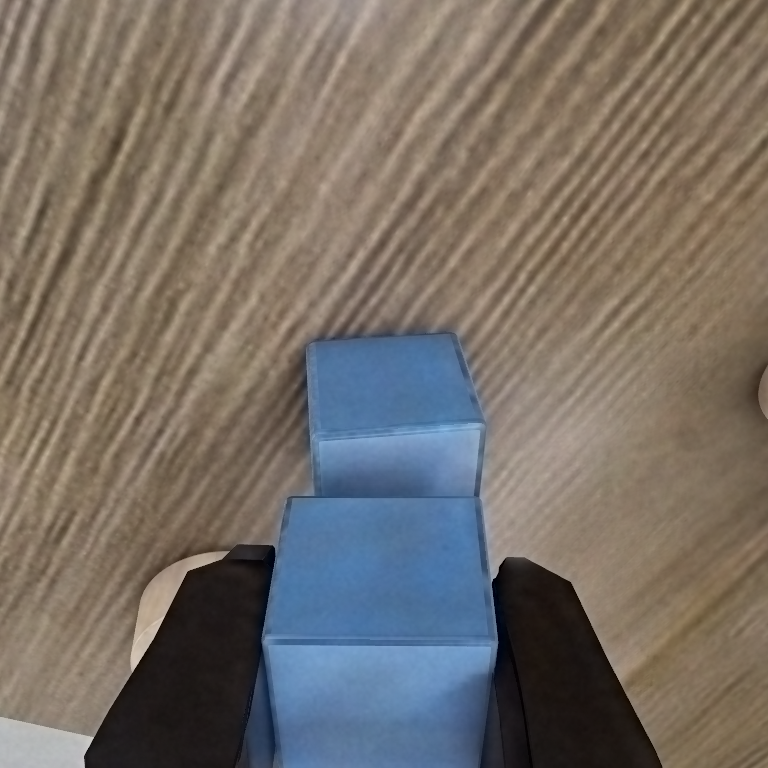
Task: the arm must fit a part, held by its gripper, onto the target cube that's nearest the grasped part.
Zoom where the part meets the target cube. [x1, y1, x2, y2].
[130, 240, 600, 710]
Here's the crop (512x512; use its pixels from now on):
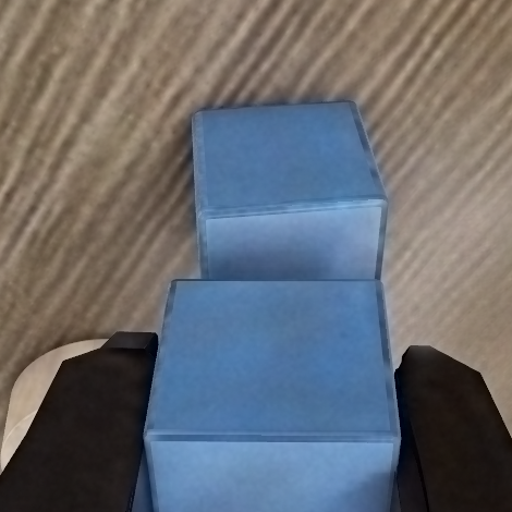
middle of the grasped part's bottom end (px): [276, 352]
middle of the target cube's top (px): [293, 282]
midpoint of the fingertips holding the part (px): [275, 398]
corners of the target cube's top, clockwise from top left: [195, 211], [391, 199], [378, 343], [204, 357]
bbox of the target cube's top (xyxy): [195, 199, 391, 357]
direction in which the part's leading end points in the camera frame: [0.02, -0.57, 0.82]
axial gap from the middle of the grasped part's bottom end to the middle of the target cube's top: 12.7 mm
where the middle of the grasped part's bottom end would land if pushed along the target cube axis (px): [268, 292]
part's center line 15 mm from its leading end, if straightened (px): [287, 436]
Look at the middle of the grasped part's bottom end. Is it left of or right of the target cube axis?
left
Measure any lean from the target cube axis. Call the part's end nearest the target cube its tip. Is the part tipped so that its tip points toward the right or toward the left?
Its tip points toward the right.
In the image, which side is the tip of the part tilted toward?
Right
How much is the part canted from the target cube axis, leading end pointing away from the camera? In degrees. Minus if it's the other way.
1
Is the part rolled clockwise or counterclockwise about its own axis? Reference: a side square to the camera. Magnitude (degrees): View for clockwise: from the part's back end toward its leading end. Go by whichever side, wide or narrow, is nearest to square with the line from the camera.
1° counterclockwise
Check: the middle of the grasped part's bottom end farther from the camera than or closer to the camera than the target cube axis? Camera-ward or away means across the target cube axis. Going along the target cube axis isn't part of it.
farther
